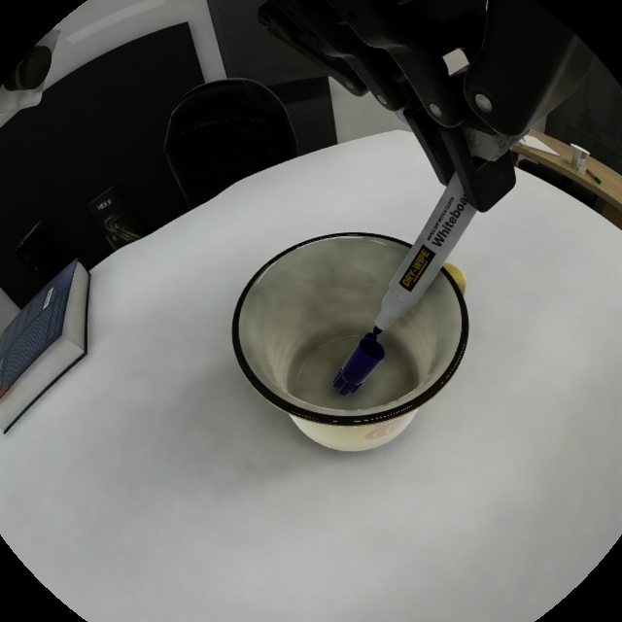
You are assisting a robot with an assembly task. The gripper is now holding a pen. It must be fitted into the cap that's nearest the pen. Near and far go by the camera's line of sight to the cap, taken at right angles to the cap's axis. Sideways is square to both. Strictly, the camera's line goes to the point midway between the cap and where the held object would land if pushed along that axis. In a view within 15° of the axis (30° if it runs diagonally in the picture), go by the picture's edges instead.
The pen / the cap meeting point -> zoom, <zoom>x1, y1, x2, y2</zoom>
<zoom>320, 290, 420, 390</zoom>
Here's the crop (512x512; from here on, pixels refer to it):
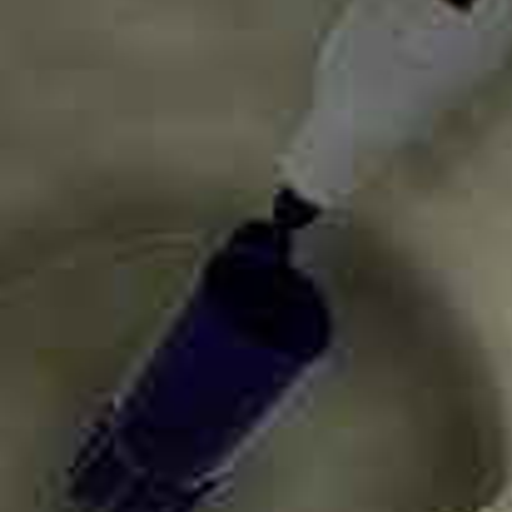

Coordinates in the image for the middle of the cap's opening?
[269, 302]

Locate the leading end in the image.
[277, 231]

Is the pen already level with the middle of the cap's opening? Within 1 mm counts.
no

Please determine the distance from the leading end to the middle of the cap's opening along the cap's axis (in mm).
8.0

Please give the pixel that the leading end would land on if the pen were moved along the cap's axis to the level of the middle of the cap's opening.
[241, 282]

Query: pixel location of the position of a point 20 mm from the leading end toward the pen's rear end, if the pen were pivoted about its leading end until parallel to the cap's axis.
[378, 86]

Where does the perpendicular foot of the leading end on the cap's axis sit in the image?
[307, 252]

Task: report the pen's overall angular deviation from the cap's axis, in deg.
0.4
